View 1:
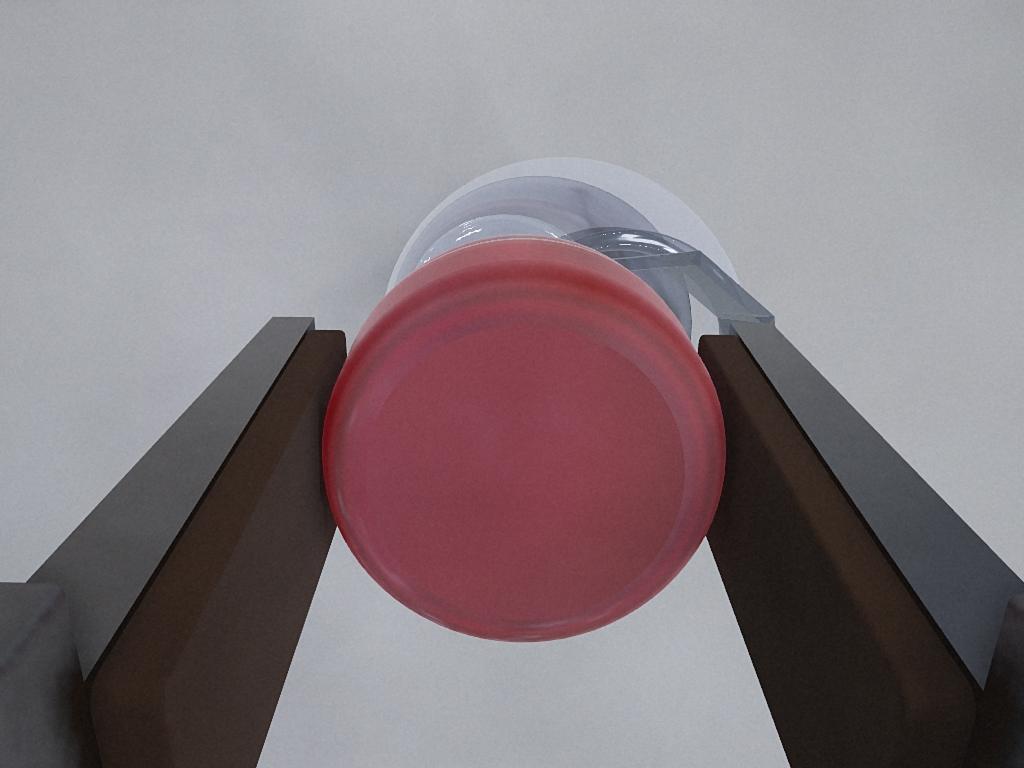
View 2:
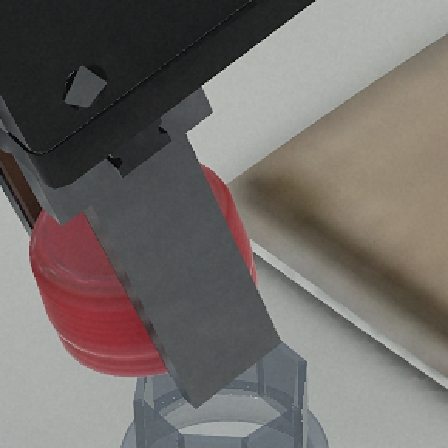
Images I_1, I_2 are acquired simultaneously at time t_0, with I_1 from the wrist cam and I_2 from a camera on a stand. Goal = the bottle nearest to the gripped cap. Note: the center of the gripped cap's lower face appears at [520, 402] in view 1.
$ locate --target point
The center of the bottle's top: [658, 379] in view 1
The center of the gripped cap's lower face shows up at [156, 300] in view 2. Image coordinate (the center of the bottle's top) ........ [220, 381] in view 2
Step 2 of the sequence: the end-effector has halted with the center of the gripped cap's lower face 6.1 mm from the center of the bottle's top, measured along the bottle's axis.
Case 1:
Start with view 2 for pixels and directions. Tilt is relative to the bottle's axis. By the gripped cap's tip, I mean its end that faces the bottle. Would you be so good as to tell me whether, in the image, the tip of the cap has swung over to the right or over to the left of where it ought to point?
It has swung 12.2° over to the right.
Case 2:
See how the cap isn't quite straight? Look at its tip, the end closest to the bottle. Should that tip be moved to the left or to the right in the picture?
Left
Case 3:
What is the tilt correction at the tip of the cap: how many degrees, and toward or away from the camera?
1.9° toward the camera
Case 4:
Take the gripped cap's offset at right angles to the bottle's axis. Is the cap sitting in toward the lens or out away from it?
out
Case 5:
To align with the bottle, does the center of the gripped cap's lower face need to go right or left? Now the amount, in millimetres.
8.9 mm right
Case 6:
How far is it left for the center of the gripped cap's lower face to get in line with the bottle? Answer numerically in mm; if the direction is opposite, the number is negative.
-8.9
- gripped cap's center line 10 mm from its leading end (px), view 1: [522, 440]
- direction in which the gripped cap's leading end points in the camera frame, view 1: [0.00, -0.30, 0.95]
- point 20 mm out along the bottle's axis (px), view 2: [215, 283]
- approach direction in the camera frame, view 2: [0.06, 0.78, 0.62]
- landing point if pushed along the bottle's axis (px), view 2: [158, 329]
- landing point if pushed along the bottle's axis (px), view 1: [514, 394]
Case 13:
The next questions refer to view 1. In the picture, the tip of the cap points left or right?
right
